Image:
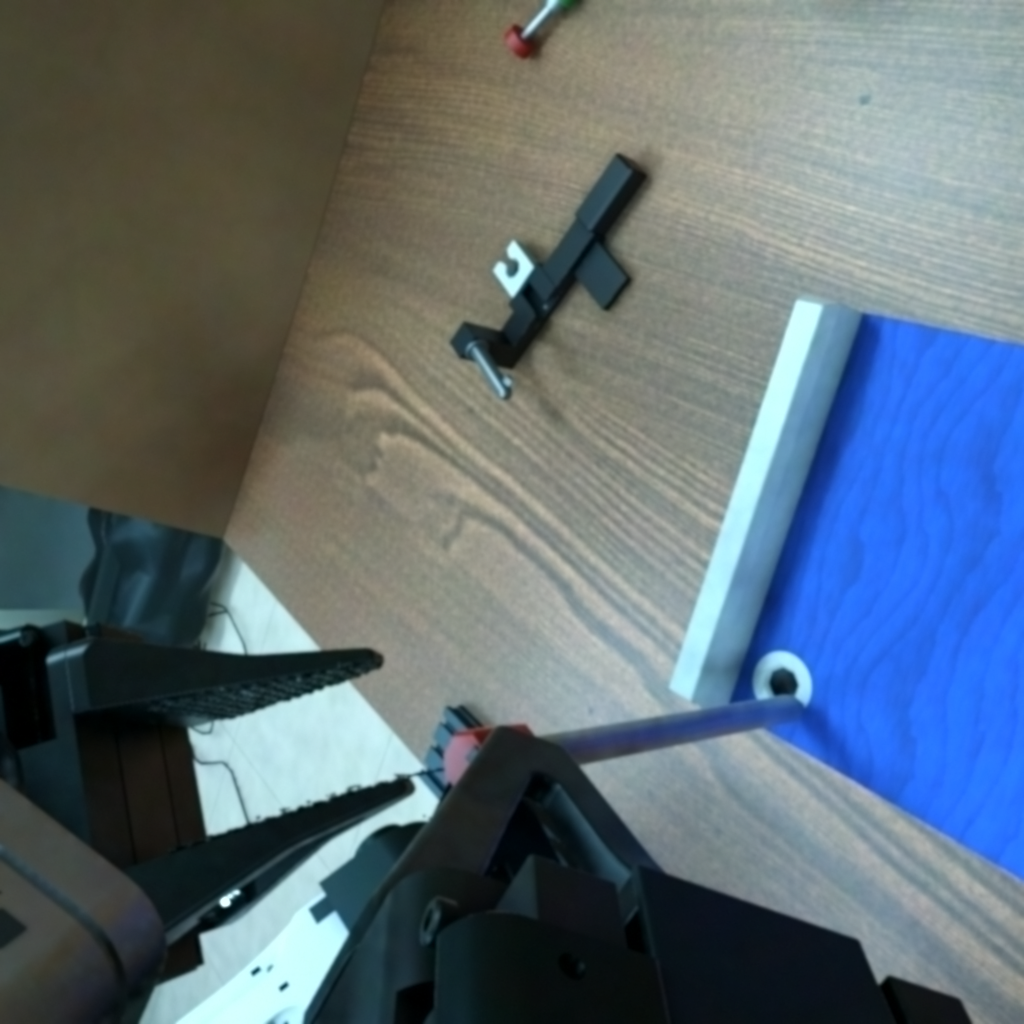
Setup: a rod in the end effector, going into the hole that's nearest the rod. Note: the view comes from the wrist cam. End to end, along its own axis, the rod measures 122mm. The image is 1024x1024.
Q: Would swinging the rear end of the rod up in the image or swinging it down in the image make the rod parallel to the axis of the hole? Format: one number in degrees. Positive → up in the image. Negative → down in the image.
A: 1

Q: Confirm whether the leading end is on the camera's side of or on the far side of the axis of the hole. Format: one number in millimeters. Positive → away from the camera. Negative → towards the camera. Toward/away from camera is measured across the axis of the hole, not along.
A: -5.0

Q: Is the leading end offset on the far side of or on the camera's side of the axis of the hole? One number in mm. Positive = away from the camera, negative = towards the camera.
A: -5.0

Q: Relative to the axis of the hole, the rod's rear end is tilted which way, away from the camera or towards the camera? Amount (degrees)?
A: towards, 1 deg
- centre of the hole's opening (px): [781, 684]
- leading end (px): [799, 706]
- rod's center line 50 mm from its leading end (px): [692, 726]
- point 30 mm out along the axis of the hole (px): [719, 691]
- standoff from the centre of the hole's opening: 1.4 mm
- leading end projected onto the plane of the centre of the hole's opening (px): [801, 706]
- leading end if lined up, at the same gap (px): [778, 684]
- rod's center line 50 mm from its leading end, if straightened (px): [689, 722]
